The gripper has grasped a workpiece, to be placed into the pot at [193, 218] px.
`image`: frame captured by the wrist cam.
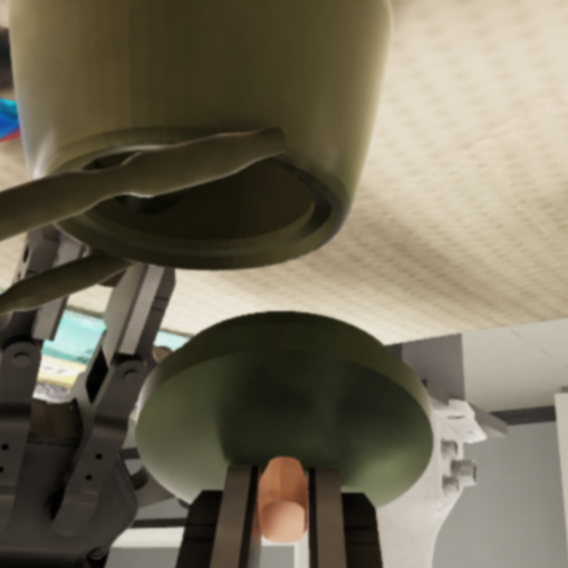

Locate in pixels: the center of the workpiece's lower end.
(285, 395)
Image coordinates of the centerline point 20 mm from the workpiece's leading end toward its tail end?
(283, 468)
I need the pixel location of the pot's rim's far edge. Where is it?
(198, 269)
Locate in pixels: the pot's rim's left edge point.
(50, 212)
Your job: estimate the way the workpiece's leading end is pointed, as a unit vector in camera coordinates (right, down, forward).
[0.03, -0.71, 0.71]
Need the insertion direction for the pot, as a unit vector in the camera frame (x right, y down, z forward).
[0.02, -0.95, 0.32]
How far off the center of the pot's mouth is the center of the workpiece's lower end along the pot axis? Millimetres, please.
43.2 mm
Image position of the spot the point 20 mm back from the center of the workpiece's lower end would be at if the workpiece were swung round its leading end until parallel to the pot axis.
(284, 483)
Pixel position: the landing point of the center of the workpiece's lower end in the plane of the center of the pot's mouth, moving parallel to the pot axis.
(288, 225)
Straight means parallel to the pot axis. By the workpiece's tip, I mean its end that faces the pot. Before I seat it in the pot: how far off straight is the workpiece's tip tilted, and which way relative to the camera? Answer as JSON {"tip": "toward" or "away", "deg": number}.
{"tip": "away", "deg": 26}
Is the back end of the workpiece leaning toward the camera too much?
Yes
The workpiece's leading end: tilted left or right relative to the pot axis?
right
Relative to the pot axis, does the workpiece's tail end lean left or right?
left
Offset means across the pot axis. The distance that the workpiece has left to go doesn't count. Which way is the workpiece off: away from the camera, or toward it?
away
